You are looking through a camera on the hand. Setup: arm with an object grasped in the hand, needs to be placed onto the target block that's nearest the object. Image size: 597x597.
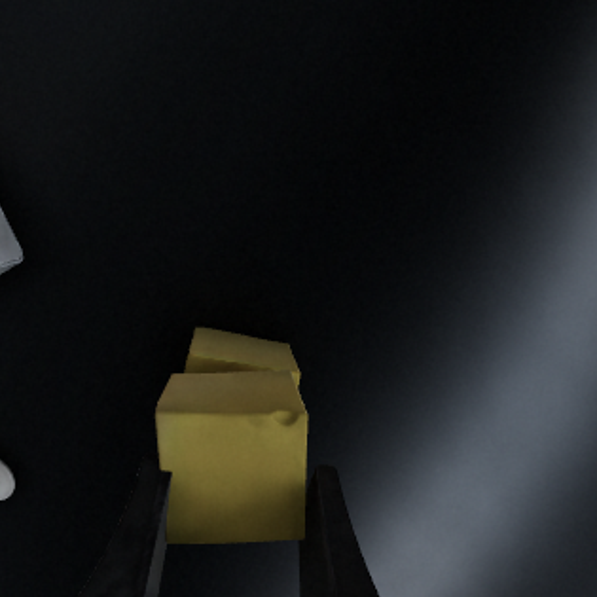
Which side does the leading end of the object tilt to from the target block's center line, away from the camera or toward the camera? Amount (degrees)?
Away, 0.4 deg

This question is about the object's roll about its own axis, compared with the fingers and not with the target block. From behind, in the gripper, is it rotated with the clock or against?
against

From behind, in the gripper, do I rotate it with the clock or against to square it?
with

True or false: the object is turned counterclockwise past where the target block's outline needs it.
True
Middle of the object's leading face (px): (234, 428)
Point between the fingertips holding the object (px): (235, 480)
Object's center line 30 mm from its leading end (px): (233, 475)
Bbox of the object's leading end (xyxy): [170, 368, 293, 483]
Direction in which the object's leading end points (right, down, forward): [0.04, -0.10, 0.99]
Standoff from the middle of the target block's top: 8.1 mm
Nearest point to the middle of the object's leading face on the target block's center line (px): (233, 427)
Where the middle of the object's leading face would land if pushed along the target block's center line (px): (234, 418)
